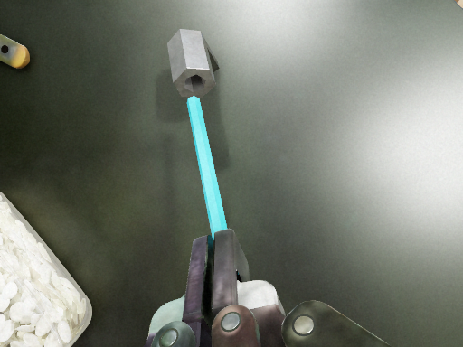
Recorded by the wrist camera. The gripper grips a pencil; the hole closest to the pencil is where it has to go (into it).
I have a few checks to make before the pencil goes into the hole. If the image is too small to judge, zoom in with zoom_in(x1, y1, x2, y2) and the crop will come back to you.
zoom_in(130, 40, 250, 160)
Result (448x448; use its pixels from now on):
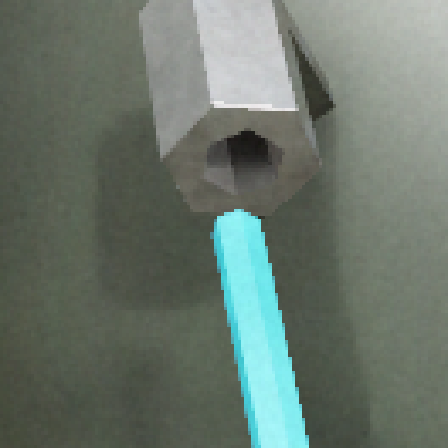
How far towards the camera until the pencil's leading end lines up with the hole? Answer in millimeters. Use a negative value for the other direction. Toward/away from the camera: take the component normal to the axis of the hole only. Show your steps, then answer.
Leading end at [236, 228], hole at [243, 163]
Gap along the axis ≈ 17.8 mm
Pushed straight in, it lands at [220, 144]
Its miss has a component of 23.2 px closer to the camera
Scale that way ≈ 4.92 px/mm
Offset = 23.2 / 4.92 = 4.7 mm
Answer: -4.7
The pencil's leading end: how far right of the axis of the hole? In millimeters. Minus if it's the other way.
-2.8
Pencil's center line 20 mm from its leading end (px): [254, 331]
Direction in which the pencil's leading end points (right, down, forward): [-0.19, -0.83, 0.53]
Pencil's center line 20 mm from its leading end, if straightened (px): [255, 333]
